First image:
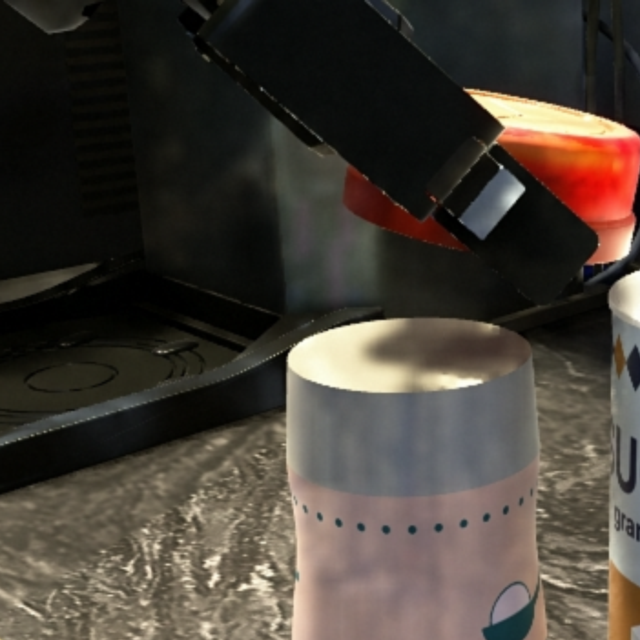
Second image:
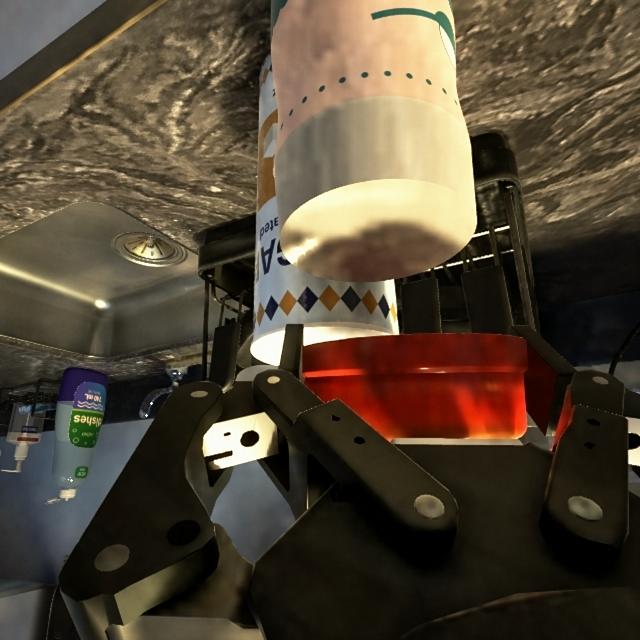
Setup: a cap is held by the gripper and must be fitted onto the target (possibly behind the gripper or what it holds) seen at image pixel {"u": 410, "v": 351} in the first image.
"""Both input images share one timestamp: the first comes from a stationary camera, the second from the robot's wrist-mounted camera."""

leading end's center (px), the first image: (486, 225)
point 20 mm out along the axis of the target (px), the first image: (407, 275)
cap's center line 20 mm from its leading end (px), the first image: (499, 149)
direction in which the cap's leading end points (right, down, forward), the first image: [-0.18, 0.94, 0.29]
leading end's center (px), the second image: (407, 346)
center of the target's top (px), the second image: (376, 242)
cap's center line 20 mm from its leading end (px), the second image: (410, 403)
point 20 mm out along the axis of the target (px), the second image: (380, 298)
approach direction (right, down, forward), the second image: [-0.03, -0.94, 0.34]
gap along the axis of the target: 28.3 mm
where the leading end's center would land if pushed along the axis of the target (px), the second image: (400, 273)
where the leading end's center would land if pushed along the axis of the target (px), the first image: (488, 328)
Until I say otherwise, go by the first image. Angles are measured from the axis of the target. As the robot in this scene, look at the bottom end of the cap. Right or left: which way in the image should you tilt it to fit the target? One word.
right
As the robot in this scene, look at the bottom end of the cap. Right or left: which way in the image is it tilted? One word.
left
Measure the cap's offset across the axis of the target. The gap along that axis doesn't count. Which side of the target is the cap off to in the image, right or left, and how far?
Right, 20.4 mm
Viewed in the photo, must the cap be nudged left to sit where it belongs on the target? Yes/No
Yes
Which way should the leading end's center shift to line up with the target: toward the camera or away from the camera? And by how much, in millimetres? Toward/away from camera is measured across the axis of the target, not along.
toward, 17.5 mm
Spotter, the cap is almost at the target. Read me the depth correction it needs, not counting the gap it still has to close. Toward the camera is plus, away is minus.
+17.5 mm
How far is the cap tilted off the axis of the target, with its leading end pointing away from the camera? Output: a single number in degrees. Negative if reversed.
-2
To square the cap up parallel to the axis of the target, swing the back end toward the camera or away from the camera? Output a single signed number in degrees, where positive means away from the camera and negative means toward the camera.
-2
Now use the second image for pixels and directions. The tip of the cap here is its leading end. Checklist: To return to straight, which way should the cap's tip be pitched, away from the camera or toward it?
The tip should be pitched 10° away from the camera.
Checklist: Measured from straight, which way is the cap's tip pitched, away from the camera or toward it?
The tip is pitched 10° toward the camera.
